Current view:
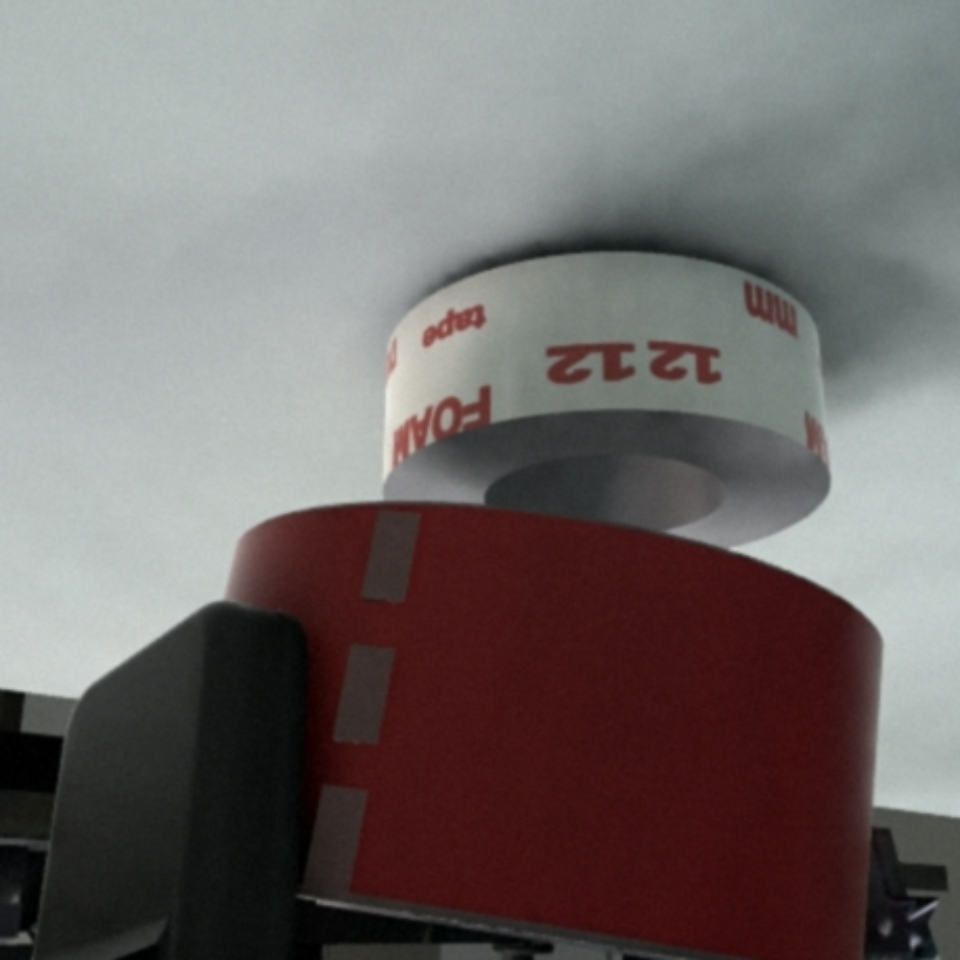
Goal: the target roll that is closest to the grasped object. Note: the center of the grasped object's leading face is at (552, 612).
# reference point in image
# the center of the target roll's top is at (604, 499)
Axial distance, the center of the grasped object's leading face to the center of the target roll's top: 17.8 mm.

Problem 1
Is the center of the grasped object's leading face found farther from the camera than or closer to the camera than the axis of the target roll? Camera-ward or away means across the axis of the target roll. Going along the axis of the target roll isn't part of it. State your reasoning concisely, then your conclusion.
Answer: Leading end at (552, 612), target roll at (604, 499)
Gap along the axis ≈ 17.8 mm
Pushed straight on, it lands at (550, 414)
Its miss has a component of 85.5 px closer to the camera
Scale that way ≈ 3.87 px/mm
Offset = 85.5 / 3.87 = 22.1 mm
Answer: Closer
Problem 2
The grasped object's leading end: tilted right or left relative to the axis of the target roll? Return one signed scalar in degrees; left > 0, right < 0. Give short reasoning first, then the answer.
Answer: Leading end at (552, 612)
20 mm back along its center line: (514, 859)
If it were straight, that would be at (555, 861)
The difference has a component of 40.5 px left
At about 12.86 px/mm, that's 40.5 / 12.86 = 3.1 mm
Its tail end leans asin(3.1 / 20) = 9° that way, so its leading end points right
Answer: -9
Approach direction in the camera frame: [0.00, -0.94, 0.33]
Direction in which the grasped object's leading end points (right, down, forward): [0.15, -0.94, 0.31]
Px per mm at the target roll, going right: 9.7
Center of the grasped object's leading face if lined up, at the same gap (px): (609, 668)
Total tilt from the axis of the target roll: 9°
